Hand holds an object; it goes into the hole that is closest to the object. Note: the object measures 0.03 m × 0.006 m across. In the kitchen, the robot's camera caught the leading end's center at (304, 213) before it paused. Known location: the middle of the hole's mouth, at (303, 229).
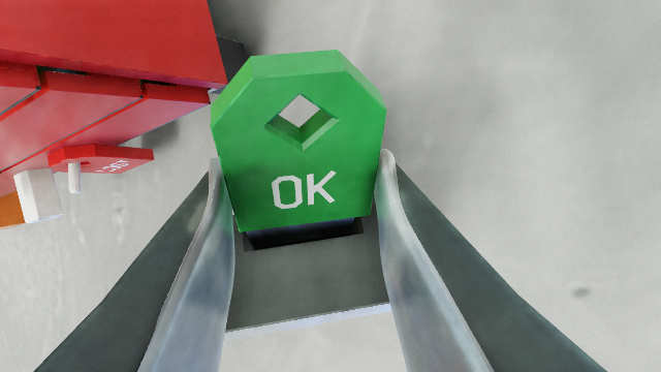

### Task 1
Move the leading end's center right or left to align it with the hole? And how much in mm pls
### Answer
0.4 mm left
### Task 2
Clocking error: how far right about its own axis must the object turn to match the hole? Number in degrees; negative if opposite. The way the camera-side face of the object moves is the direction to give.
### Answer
+0.9
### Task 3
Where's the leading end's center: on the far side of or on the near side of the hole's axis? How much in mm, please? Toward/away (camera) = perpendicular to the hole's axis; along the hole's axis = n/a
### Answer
0.1 mm to the far side
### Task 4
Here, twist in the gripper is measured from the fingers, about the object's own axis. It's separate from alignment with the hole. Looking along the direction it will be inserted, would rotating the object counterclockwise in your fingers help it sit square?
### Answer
No
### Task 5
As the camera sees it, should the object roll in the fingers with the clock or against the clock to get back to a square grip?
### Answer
with the clock
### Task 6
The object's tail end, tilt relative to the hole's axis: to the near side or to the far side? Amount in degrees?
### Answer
17.5° to the far side
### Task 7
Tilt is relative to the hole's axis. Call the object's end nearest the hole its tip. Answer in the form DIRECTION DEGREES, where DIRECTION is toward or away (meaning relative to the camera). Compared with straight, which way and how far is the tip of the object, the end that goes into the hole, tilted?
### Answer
toward 17.5
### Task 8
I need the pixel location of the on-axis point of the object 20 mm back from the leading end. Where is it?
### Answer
(301, 152)
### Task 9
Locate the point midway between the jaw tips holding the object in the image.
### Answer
(302, 181)
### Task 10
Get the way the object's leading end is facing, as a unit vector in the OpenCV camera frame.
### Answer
[-0.02, 0.64, 0.77]
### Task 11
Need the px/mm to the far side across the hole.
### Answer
3.7
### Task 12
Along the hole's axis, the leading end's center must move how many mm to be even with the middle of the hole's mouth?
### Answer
12.2 mm
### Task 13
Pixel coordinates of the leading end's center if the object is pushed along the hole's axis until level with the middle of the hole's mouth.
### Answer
(304, 228)
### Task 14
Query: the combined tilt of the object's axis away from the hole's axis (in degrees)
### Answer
17.5
